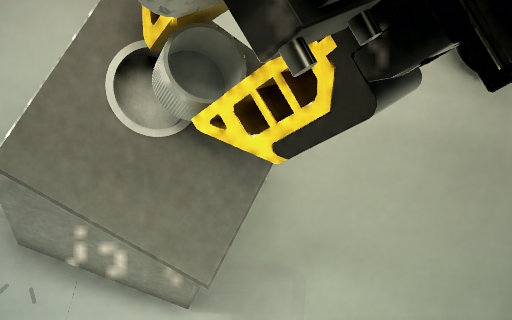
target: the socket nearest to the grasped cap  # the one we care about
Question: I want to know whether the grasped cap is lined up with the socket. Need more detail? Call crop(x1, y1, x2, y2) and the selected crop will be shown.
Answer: crop(10, 0, 270, 260)
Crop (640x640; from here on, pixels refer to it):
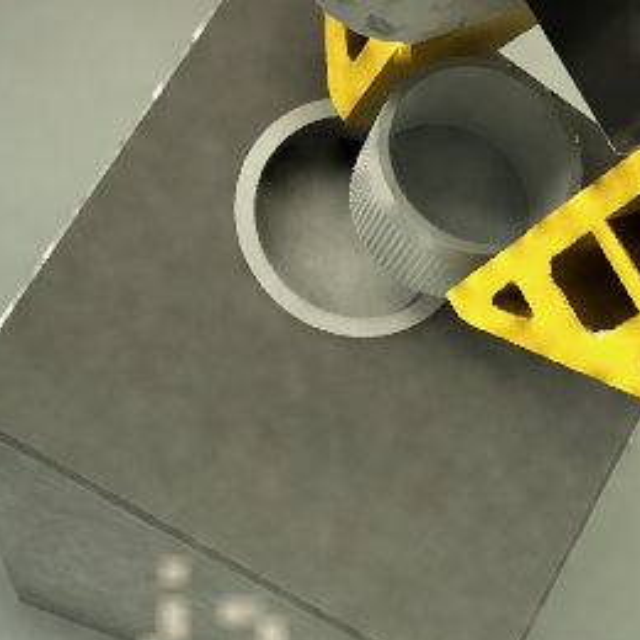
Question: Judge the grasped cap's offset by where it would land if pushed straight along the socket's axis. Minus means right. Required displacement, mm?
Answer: 9.8 mm
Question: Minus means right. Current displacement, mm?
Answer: -9.8 mm
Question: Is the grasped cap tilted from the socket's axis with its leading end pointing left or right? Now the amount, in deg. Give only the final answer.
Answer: right, 3.3°
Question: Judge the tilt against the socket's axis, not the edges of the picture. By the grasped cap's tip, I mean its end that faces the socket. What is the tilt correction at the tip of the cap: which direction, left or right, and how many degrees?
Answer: Left, 3.3°
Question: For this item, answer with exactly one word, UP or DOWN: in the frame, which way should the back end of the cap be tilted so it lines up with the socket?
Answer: DOWN
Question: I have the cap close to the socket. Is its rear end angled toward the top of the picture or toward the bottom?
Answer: Top
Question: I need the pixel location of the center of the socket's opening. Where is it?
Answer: (358, 216)
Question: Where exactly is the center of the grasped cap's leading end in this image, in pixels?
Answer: (443, 208)
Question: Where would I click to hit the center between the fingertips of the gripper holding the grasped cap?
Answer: (417, 207)
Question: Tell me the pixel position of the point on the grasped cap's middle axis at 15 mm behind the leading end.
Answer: (472, 168)
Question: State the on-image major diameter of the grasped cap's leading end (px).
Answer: 195 px
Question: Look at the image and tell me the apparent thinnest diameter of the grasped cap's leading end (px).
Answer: 173 px
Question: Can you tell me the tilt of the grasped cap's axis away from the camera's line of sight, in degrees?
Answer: 25.6°
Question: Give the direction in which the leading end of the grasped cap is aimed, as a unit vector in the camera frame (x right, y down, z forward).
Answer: [-0.35, 0.24, 0.91]
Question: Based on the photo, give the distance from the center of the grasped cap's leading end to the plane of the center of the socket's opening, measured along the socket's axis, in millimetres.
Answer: 9.3 mm
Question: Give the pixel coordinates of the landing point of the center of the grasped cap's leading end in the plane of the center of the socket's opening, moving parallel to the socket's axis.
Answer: (424, 222)
